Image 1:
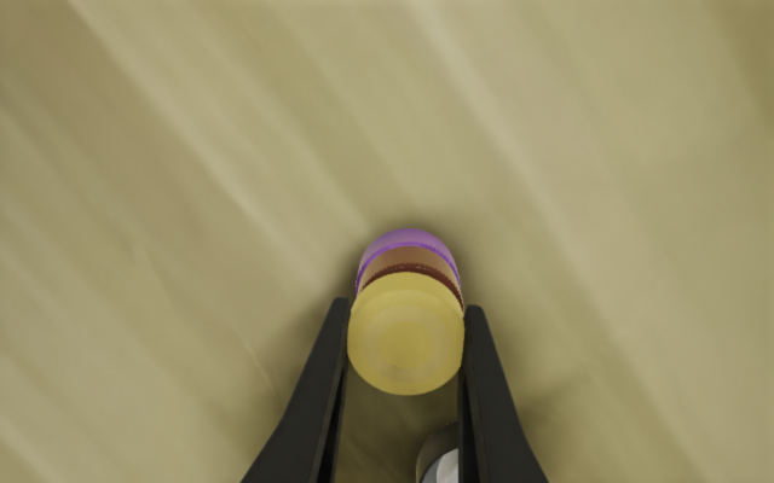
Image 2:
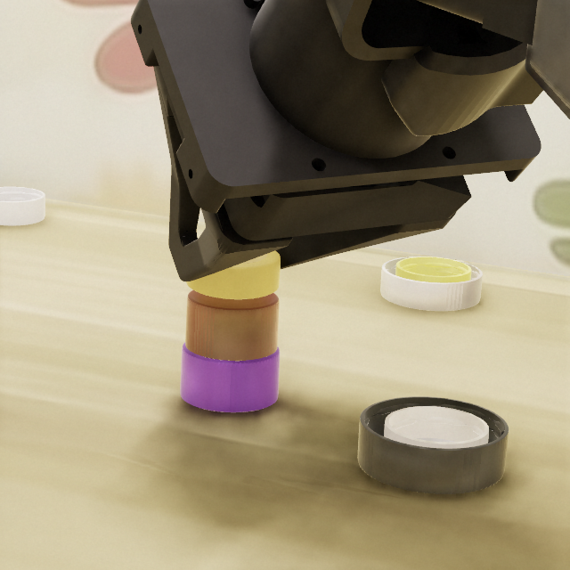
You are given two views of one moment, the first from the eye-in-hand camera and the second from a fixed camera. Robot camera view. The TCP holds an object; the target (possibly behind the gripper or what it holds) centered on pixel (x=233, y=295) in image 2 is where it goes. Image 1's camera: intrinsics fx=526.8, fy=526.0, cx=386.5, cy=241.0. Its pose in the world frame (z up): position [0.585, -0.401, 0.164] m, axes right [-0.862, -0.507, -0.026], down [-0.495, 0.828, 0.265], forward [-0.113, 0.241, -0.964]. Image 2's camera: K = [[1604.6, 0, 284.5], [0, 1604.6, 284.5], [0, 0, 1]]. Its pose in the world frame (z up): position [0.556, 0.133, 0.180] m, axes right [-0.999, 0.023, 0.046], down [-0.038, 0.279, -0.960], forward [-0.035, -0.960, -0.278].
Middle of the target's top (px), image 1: [409, 316]
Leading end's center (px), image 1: [406, 324]
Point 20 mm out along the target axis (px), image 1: [410, 351]
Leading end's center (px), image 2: [232, 283]
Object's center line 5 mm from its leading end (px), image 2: [233, 268]
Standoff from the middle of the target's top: 4.3 mm
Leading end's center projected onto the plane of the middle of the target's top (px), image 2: [232, 296]
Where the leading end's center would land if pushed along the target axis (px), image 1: [406, 318]
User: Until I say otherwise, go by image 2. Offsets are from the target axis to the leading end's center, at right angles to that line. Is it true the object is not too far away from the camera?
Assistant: Yes
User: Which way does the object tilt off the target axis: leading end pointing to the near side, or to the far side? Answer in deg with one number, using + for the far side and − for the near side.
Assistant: 4
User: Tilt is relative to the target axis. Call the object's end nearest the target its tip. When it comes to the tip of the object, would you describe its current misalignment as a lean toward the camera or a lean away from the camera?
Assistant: Away
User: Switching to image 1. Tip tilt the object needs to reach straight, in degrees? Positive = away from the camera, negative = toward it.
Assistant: +3°
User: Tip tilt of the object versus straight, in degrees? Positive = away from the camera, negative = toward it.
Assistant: -3°
